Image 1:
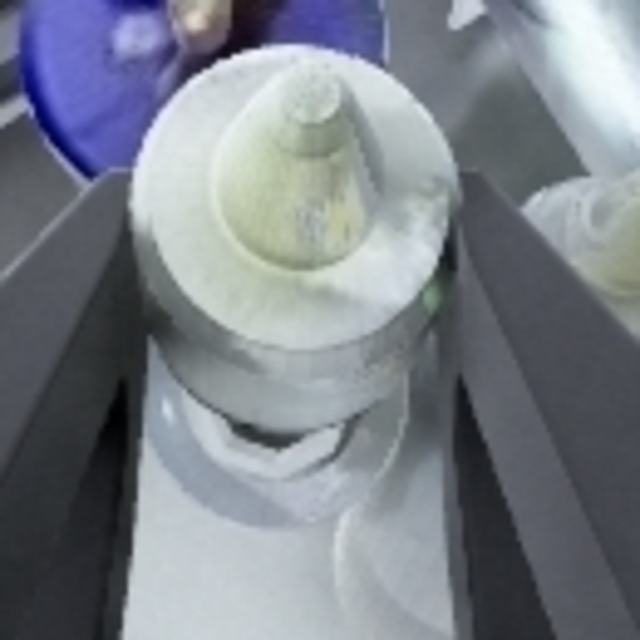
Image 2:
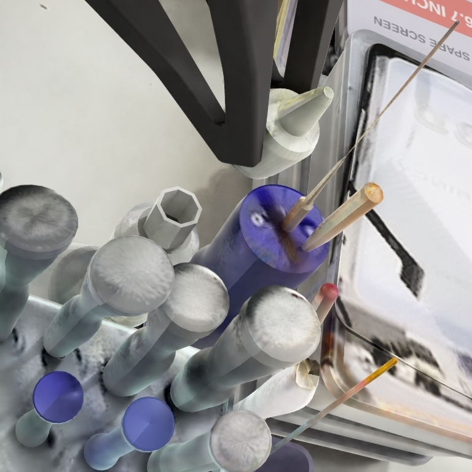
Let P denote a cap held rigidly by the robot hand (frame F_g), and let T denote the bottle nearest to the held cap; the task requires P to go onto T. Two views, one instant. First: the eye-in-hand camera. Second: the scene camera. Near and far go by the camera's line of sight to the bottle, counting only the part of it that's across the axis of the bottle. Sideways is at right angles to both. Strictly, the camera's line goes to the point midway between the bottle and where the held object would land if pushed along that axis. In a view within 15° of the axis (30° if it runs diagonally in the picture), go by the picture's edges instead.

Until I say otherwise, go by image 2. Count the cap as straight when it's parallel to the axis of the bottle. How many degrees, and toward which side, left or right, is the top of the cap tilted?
13.9 degrees, right
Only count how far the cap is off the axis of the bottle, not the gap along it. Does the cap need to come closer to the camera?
No.
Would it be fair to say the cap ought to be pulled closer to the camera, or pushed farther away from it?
pushed
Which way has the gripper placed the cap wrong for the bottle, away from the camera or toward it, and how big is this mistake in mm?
Toward the camera, 4.8 mm.
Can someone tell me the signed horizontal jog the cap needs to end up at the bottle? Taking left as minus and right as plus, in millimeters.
-9.3 mm
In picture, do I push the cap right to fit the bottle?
No
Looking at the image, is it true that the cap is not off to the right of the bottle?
No
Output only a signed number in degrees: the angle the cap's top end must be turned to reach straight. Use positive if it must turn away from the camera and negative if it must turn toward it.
5.3
